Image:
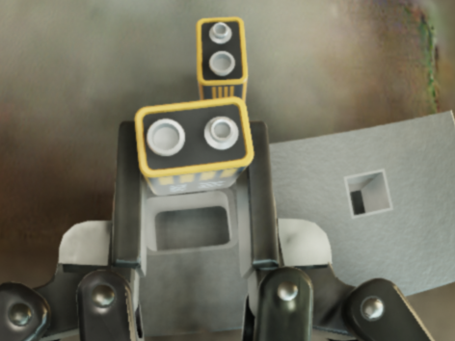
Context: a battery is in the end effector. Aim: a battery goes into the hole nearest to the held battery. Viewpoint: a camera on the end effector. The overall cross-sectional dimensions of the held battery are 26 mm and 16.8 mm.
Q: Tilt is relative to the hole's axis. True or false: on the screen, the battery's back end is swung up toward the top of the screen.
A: False
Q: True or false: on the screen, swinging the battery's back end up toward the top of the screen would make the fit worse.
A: False
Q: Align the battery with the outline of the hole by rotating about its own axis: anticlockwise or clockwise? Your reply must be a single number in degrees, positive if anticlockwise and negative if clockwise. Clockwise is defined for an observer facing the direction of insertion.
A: -1.6
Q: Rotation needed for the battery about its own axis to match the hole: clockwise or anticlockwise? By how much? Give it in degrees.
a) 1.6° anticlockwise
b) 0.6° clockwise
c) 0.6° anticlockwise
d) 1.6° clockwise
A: d
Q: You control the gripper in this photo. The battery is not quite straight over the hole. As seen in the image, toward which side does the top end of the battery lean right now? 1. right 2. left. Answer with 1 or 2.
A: 1
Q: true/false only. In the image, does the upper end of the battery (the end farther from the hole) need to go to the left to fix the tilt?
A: true
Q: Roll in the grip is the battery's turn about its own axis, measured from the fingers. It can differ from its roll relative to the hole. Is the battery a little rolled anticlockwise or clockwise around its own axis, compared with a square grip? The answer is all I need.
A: Anticlockwise
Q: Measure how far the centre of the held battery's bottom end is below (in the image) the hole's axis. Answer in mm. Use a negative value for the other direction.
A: -17
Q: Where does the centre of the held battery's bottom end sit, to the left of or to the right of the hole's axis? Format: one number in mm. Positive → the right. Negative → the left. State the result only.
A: 2
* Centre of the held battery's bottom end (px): (190, 165)
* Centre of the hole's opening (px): (187, 221)
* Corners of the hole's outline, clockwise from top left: (142, 198), (226, 189), (233, 243), (146, 251)
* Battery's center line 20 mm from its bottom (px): (191, 155)
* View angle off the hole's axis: 9.0°
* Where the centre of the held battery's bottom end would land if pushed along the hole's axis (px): (192, 171)
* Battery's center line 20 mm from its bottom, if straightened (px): (186, 148)
